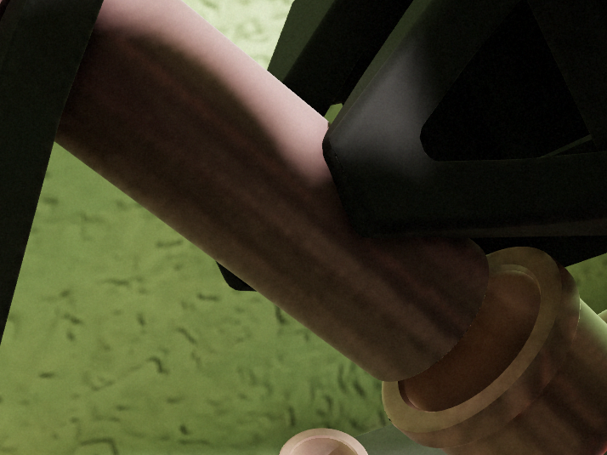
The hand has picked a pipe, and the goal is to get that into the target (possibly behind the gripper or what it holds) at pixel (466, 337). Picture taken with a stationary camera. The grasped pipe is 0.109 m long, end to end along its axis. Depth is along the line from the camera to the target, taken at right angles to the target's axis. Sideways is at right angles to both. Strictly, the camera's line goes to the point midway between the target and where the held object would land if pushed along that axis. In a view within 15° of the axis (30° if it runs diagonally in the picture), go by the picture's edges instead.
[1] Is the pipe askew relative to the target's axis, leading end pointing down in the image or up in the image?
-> Up
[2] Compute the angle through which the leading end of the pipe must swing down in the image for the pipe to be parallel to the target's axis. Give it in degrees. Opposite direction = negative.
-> 3
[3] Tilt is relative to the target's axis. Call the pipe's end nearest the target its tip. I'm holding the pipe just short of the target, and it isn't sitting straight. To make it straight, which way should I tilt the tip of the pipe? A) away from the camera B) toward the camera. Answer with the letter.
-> B
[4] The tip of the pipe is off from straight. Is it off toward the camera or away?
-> away
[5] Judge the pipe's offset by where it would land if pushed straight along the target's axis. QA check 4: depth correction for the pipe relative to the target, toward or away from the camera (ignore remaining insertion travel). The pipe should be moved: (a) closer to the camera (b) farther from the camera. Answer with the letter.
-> b
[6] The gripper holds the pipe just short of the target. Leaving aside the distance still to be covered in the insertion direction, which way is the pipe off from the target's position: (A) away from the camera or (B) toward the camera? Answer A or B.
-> B
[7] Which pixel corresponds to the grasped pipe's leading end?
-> (424, 311)
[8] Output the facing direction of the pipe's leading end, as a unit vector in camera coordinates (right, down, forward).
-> [0.76, 0.50, 0.42]
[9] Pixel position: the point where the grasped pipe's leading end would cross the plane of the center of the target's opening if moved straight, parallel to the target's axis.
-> (464, 346)
